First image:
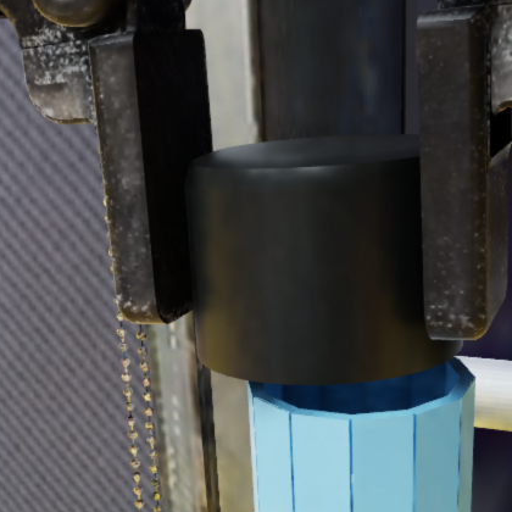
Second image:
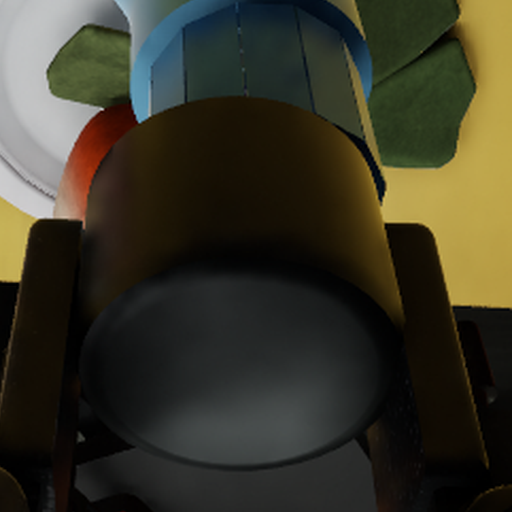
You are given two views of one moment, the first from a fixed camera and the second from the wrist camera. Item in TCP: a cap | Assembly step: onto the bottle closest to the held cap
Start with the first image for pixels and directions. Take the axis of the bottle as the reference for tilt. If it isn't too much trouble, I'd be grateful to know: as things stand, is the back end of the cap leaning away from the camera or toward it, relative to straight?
Away
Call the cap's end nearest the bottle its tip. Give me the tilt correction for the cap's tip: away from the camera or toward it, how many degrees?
Away from the camera, 3.4°
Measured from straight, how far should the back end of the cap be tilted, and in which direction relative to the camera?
3.4°, toward the camera
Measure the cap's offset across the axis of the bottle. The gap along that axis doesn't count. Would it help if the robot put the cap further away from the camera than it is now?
No
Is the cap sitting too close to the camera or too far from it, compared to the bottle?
Too far
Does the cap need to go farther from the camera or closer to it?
Closer to the camera, by 3 mm.
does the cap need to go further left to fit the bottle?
no
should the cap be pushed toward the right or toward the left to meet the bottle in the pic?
toward the right
